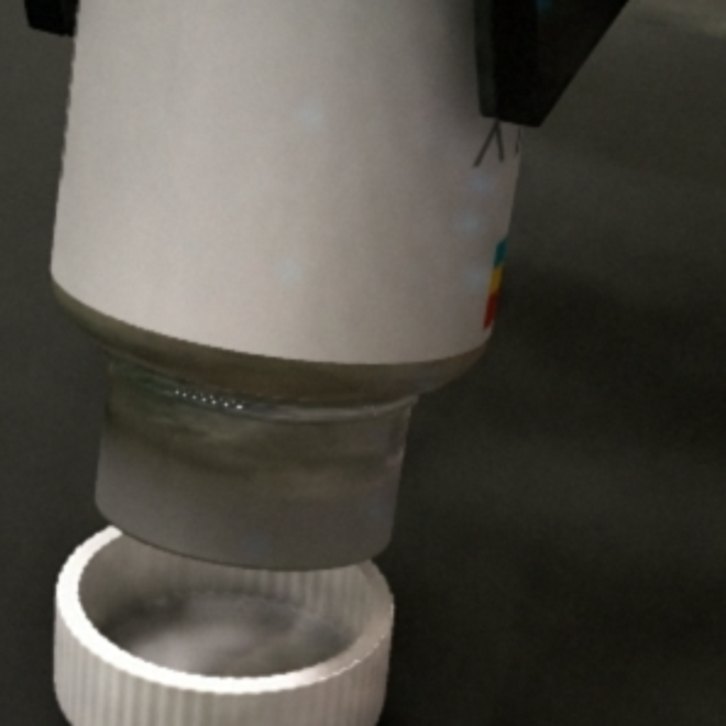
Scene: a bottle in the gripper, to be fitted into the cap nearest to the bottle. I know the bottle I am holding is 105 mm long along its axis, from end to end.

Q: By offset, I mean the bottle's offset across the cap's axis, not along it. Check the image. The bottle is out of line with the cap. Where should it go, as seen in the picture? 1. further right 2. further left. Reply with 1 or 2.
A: 2
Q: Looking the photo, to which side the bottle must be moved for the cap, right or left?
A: Left
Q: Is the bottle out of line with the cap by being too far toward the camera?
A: No
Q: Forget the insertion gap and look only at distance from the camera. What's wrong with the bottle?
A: Too far from the camera.
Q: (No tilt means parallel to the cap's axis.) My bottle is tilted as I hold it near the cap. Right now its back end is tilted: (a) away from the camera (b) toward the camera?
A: a
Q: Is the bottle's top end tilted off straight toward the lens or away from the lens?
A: Away from the lens, 12 degrees.
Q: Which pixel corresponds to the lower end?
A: [243, 515]
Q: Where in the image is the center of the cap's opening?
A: [226, 593]
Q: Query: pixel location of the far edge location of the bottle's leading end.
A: [244, 467]
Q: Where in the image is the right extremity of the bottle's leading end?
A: [390, 534]
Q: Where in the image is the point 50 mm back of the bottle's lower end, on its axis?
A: [300, 93]
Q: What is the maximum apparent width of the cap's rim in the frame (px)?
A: 297 px
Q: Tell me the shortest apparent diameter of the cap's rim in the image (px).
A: 163 px
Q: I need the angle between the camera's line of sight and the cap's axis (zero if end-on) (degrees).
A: 56 degrees
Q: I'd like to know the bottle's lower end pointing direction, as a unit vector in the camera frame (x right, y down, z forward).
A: [-0.16, 0.92, 0.36]
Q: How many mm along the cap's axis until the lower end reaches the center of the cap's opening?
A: 9 mm
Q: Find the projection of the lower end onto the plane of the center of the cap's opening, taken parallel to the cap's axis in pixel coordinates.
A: [239, 581]
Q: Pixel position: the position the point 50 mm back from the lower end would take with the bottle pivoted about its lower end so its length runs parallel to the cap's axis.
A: [271, 119]
